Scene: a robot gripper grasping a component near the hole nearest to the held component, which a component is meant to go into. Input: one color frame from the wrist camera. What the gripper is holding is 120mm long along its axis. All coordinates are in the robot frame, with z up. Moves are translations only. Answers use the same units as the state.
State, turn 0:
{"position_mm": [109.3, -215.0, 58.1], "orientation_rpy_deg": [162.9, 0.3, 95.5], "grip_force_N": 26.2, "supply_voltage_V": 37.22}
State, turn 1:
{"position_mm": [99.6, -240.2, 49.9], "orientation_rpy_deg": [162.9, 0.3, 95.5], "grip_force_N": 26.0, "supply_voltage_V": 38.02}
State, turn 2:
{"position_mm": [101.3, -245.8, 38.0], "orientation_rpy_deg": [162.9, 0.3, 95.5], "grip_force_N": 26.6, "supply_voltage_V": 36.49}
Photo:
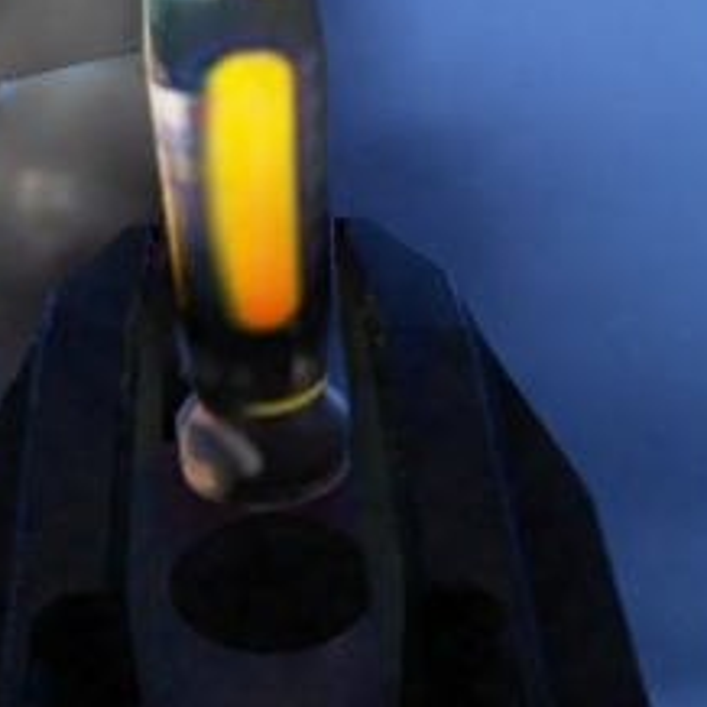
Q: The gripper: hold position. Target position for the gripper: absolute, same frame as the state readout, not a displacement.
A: [101.3, -245.8, 38.0]
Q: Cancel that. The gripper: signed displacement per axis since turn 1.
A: [1.7, -5.6, -11.9]
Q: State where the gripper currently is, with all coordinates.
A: [101.3, -245.8, 38.0]
